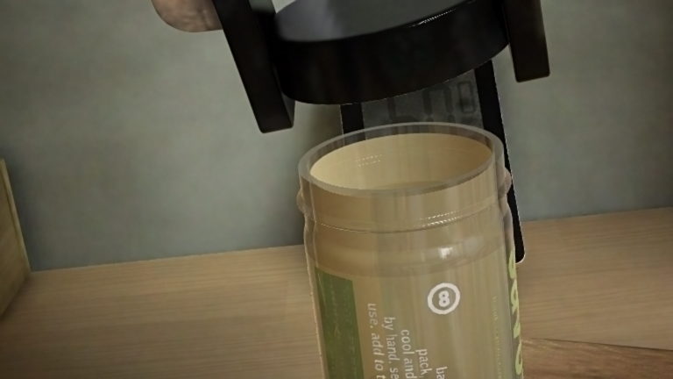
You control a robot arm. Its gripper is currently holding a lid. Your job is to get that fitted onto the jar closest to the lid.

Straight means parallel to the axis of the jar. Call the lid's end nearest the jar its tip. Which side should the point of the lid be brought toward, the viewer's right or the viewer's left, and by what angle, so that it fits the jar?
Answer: The viewer's left, 7.9°
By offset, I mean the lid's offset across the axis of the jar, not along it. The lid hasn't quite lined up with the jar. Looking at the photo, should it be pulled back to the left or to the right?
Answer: It should be pulled back to the left.
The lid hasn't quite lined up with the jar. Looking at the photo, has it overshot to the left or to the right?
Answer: It has overshot to the right.
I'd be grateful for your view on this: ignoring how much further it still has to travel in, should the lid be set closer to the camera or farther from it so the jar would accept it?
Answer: farther
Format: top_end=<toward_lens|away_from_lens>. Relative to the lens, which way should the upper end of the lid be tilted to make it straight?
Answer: top_end=away_from_lens
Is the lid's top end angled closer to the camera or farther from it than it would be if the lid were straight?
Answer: It's angled closer to the camera.
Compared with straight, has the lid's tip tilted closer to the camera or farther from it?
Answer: Farther from the camera.
